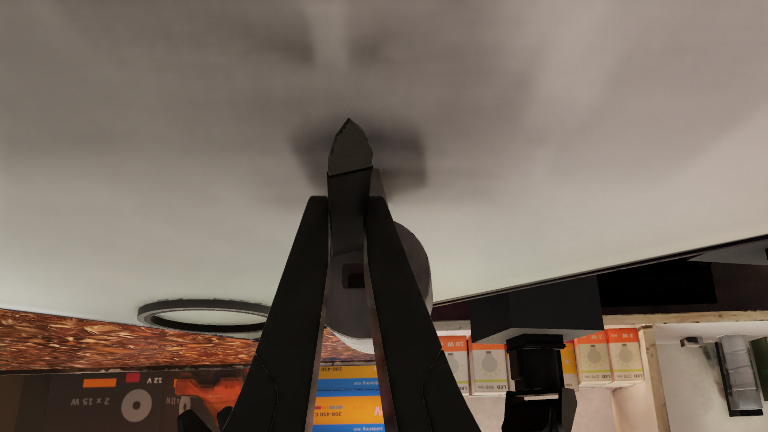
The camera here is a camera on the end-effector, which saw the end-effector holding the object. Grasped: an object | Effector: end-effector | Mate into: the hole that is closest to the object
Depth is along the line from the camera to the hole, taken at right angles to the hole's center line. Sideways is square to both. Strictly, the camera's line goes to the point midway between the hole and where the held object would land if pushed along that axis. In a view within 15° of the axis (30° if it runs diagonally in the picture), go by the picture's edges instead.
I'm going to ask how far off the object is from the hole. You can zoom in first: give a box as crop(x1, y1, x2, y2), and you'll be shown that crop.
crop(270, 180, 430, 340)
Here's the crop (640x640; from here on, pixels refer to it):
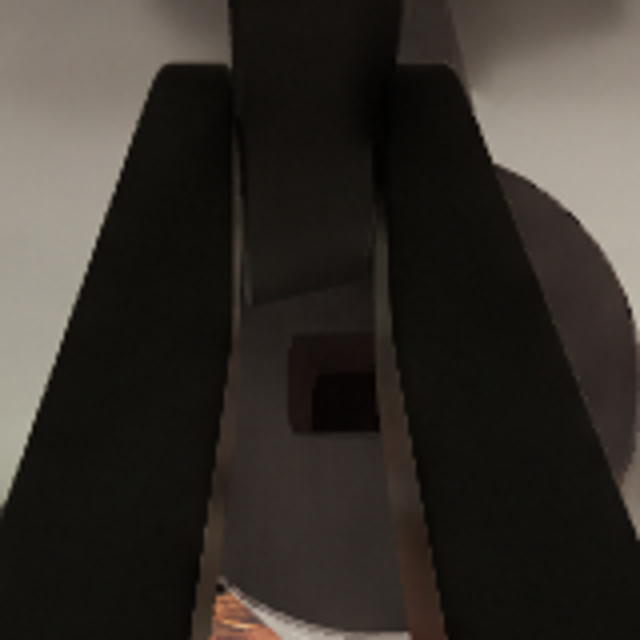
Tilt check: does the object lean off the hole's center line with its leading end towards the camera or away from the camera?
away
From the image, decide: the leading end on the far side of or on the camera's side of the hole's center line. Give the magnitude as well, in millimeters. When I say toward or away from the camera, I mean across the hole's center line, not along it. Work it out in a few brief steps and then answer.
Leading end at (304, 283), hole at (386, 381)
Gap along the axis ≈ 4.9 mm
Pushed straight in, it lands at (315, 303)
Its miss has a component of 101.7 px away from the camera
Scale that way ≈ 13.65 px/mm
Offset = 101.7 / 13.65 = 7.5 mm
Answer: far side, 7.5 mm
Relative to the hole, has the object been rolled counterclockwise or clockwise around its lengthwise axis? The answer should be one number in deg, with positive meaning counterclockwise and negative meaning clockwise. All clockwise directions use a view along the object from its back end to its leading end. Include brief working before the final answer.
Across its leading end, its midline runs from (245, 298) to (364, 269)
Matched to the hole, that would run from (243, 282) to (366, 284)
So it's rolled about 15° counterclockwise
Answer: 15
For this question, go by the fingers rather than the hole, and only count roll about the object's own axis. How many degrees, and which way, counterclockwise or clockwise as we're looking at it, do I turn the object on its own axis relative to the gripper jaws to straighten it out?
13 degrees clockwise
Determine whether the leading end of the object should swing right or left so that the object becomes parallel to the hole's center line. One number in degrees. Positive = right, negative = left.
7
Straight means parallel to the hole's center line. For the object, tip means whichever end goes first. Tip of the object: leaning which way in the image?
Left
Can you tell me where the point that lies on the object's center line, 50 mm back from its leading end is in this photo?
(318, 33)
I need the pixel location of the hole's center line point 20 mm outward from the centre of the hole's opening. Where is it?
(346, 300)
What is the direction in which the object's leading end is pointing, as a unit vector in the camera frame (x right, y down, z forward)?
[-0.07, 0.30, 0.95]
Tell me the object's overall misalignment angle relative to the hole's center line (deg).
10°
